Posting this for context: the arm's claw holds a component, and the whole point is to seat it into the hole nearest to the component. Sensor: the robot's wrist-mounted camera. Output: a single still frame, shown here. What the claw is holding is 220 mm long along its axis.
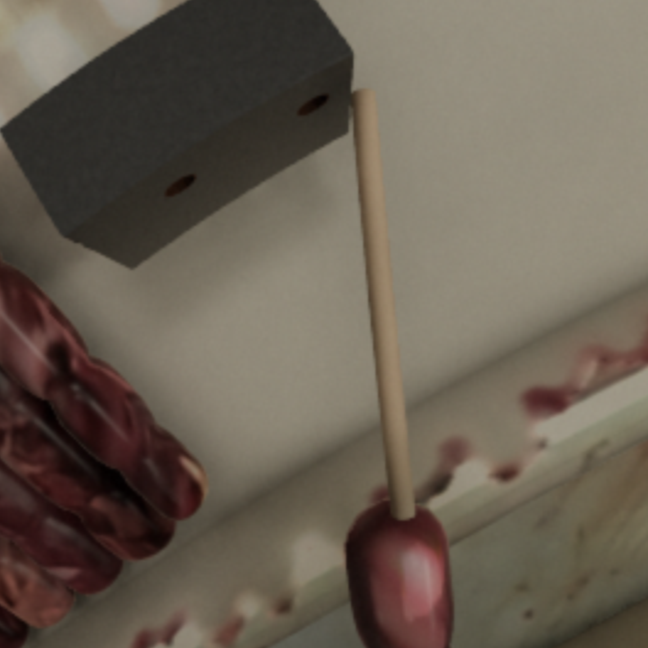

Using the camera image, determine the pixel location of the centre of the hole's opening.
(313,105)
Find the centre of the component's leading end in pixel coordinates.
(362,91)
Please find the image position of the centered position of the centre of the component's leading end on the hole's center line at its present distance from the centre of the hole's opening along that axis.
(321,116)
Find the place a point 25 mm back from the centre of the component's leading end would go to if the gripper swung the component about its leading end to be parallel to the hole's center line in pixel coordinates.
(442,212)
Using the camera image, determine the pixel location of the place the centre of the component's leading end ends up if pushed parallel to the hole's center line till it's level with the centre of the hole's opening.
(355,80)
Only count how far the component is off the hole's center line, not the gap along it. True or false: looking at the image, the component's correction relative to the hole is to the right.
False
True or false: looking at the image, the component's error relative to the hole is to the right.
True
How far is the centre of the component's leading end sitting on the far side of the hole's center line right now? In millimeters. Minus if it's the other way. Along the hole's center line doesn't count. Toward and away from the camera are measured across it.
0.7
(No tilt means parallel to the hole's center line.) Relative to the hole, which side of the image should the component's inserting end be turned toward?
Left
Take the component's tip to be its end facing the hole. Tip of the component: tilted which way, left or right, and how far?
26.0° to the right
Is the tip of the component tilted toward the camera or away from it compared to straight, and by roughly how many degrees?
Away from the camera, 3.6°
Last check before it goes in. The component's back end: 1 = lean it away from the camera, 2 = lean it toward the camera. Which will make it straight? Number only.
1
